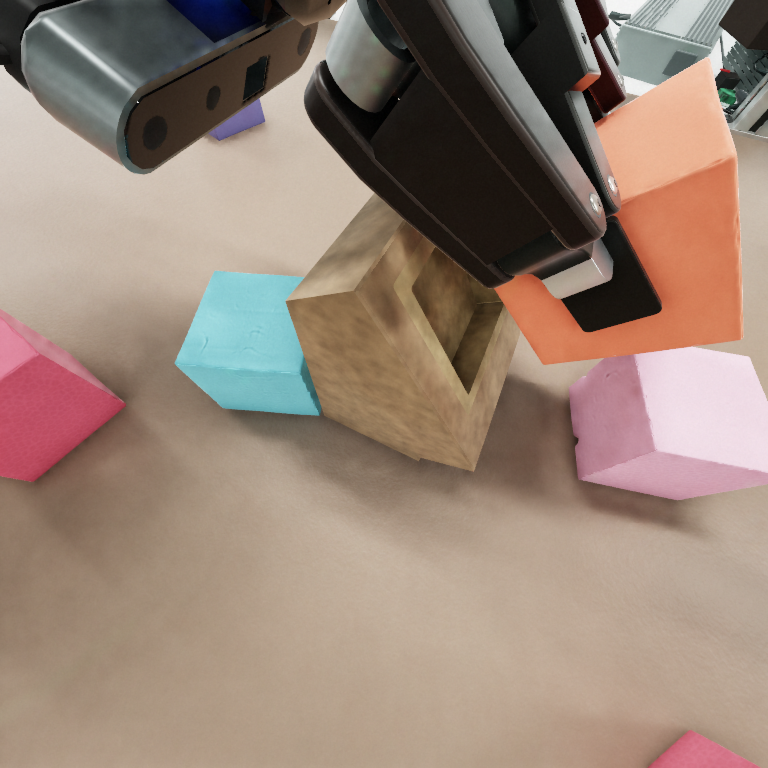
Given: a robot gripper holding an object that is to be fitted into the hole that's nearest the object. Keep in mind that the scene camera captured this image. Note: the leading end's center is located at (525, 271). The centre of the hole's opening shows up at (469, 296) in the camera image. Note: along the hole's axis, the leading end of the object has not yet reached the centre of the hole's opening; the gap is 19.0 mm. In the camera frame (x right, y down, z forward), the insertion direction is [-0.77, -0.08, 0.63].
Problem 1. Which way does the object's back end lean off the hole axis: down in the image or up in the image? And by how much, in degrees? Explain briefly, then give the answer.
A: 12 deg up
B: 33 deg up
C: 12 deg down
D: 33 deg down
Leading end at (525, 271)
50 mm back along its center line: (681, 217)
If it were straight, that would be at (681, 250)
The difference has a component of 32.8 px up in the image
At about 3.29 px/mm, that's 32.8 / 3.29 = 10.0 mm
Its back end leans asin(10.0 / 50) = 12° that way, so its leading end points down in the image
Answer: A
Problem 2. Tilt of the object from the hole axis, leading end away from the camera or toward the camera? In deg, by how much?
away, 5 deg
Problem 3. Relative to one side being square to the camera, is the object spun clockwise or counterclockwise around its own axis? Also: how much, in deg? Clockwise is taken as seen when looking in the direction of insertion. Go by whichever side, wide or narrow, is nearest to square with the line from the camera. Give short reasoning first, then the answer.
Across its leading end, its midline runs from (495, 210) to (550, 319)
Square to the camera, that would run from (508, 199) to (541, 337)
So it's rolled about 32° counterclockwise
Answer: counterclockwise, 32 deg
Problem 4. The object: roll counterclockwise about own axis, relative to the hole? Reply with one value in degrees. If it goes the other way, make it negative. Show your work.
Across its leading end, its midline runs from (495, 210) to (550, 319)
Matched to the hole, that would run from (495, 210) to (550, 320)
So it's rolled about 1° counterclockwise
Answer: +1
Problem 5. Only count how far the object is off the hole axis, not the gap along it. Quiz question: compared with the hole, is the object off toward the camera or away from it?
Away from it
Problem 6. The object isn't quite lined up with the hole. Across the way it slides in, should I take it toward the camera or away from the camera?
toward
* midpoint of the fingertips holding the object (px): (626, 265)
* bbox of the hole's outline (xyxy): [410, 184, 504, 398]
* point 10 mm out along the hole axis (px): (491, 294)
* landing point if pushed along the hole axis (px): (483, 277)
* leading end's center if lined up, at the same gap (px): (513, 292)
